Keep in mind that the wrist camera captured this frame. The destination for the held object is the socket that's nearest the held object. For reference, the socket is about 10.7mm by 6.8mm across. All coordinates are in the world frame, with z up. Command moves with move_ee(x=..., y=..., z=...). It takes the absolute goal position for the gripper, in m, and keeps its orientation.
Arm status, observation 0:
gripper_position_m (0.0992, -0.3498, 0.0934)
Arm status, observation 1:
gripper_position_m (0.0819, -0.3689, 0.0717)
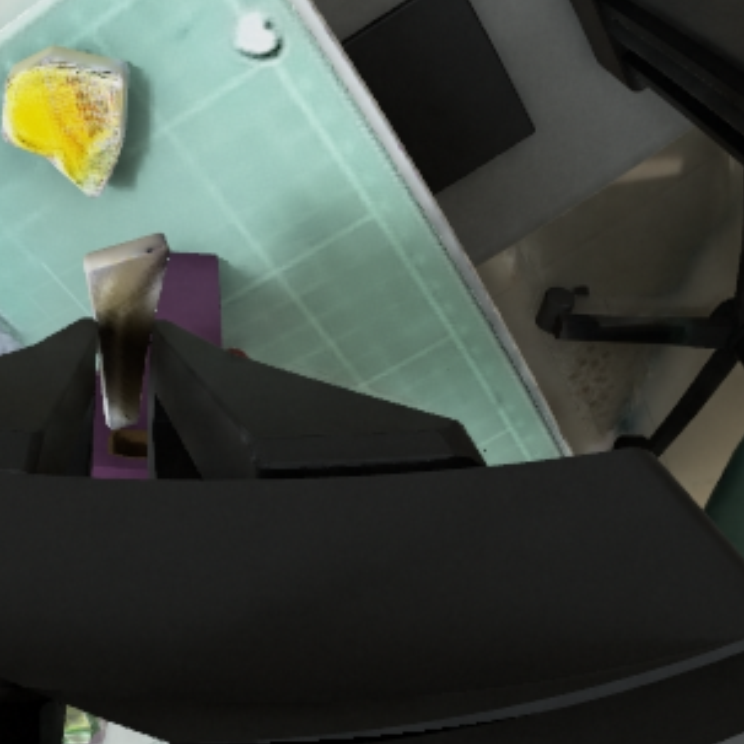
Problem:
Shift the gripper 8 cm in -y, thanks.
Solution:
move_ee(x=0.0819, y=-0.4489, z=0.0717)

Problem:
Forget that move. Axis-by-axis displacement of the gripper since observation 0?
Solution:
(-0.0173, -0.0191, -0.0217)
